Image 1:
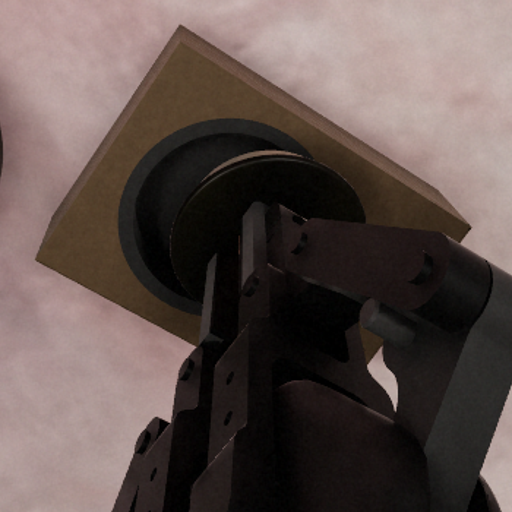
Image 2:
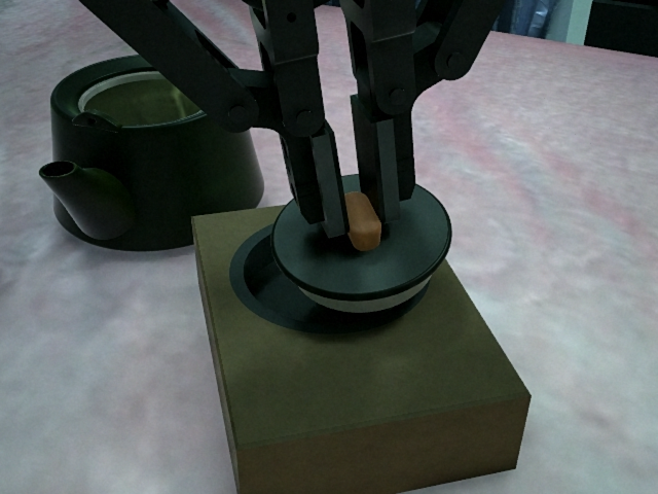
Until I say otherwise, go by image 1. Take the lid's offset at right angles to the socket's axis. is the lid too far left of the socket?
no

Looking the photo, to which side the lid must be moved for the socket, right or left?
Left

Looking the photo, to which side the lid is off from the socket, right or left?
Right

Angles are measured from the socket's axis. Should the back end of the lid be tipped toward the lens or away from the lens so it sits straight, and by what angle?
Toward the lens, 10°

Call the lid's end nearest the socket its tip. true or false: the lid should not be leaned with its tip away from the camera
false

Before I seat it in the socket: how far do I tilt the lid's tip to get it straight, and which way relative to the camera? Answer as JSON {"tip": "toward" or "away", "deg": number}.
{"tip": "away", "deg": 10}

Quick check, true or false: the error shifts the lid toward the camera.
True
